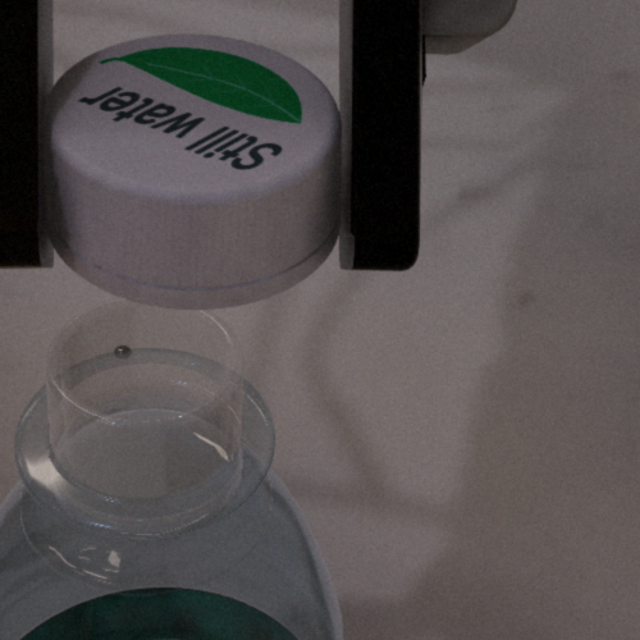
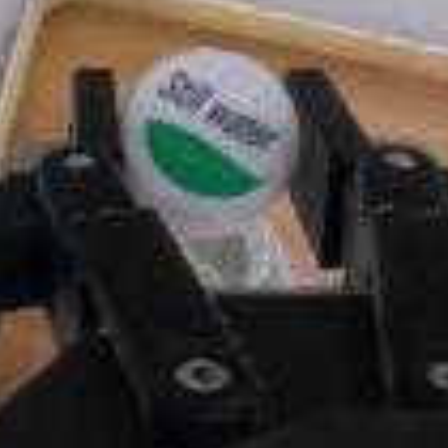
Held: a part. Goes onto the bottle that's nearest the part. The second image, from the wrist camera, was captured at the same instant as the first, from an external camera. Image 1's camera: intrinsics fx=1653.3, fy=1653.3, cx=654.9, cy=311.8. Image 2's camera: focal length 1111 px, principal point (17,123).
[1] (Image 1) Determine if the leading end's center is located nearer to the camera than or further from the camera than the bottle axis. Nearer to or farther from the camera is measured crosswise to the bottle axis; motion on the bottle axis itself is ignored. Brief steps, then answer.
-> Image 1: leading end at (196,217), bottle at (146,357)
Image 2: leading end at (199,153), bottle at (211,245)
Let g be the gap along the axis, d the offset away from image 1's camera, and s the offset to the right in image 1
s ≈ 6.0 mm
In image 1 it looks 16.1 mm out along the axis: 0.71 g + 0.71 d - 0.01 s = 16.1
In image 2 it looks 13.1 mm out along the axis: 0.23 g - 0.78 d - 0.58 s = 13.1
Solving: g = 34.0 mm, d = -11.2 mm
Answer: nearer
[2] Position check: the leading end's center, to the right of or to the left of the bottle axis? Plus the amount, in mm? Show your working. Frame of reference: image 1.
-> Leading end at (196,217), bottle at (146,357)
Gap along the axis ≈ 34.1 mm
Pushed straight on, it lands at (194,417)
Its miss has a component of 48.0 px to the right
Scale that way ≈ 7.93 px/mm
Offset = 48.0 / 7.93 = 6.1 mm
Answer: right, 6.1 mm
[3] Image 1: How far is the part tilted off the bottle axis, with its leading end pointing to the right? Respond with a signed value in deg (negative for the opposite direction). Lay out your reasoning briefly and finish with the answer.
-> Leading end at (196,217)
10 mm back along its center line: (195,147)
If it were straight, that would be at (197,149)
The difference has a component of 1.2 px to the left
At about 9.27 px/mm, that's 1.2 / 9.27 = 0.1 mm
Its rear end leans asin(0.1 / 10) = 1° that way, so its leading end points to the right
Answer: 1
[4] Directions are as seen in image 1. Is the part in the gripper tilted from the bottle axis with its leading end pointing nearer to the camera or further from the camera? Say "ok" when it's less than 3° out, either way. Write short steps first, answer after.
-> If it were straight, the part would be seen about 50° from end-on
It's seen about 51° from end-on
Its rear end leans 51 - 50 = 1° further from the camera, so its leading end points nearer to the camera
Answer: ok
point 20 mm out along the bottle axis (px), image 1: (144,244)
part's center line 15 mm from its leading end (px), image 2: (210,132)
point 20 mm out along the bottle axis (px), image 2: (225,226)
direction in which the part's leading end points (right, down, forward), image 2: [0.02, 0.27, 0.96]
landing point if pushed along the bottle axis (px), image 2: (180,195)
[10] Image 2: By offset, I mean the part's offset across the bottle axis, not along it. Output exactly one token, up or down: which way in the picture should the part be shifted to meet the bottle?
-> down
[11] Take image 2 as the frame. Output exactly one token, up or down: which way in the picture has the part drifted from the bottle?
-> up
